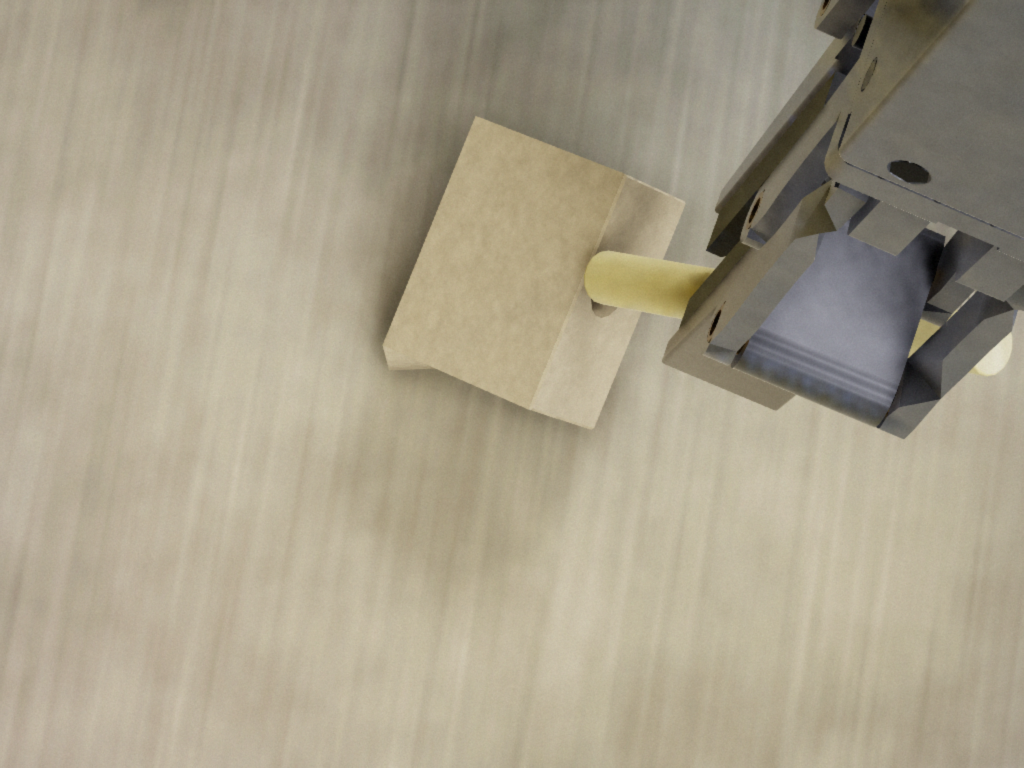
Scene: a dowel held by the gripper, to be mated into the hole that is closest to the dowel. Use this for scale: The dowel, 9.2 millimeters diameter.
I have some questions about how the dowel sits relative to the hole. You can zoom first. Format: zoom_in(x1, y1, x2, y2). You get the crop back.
zoom_in(510, 80, 790, 360)
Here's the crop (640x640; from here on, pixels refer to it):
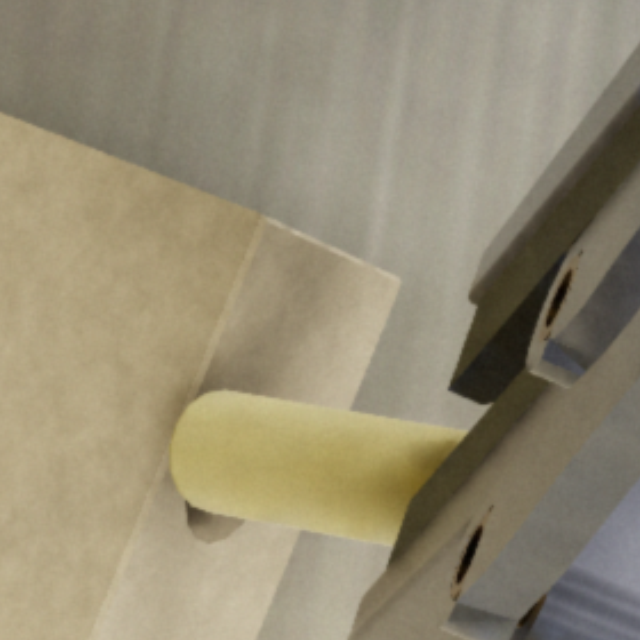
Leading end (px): (212, 450)
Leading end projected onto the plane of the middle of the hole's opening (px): (186, 439)
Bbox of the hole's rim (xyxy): [186, 405, 273, 544]
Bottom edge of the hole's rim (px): (202, 542)
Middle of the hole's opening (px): (230, 474)
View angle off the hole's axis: 59°
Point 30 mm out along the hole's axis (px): (547, 605)
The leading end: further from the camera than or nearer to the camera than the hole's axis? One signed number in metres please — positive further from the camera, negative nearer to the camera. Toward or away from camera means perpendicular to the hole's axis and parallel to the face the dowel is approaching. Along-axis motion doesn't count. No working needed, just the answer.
-0.0081
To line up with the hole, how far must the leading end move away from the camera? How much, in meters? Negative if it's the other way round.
+0.0081
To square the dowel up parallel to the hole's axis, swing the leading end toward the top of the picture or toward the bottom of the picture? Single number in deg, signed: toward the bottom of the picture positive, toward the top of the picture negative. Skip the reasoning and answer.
-8
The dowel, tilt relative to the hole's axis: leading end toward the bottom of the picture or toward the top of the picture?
Down
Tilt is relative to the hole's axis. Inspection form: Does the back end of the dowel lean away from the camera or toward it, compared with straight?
The back end leans 19° toward the camera.
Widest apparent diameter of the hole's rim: 145 px
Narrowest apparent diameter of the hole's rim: 73 px
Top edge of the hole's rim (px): (257, 406)
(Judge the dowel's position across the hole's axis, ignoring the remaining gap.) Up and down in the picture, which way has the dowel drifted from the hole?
Up
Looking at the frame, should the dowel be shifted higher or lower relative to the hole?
Lower
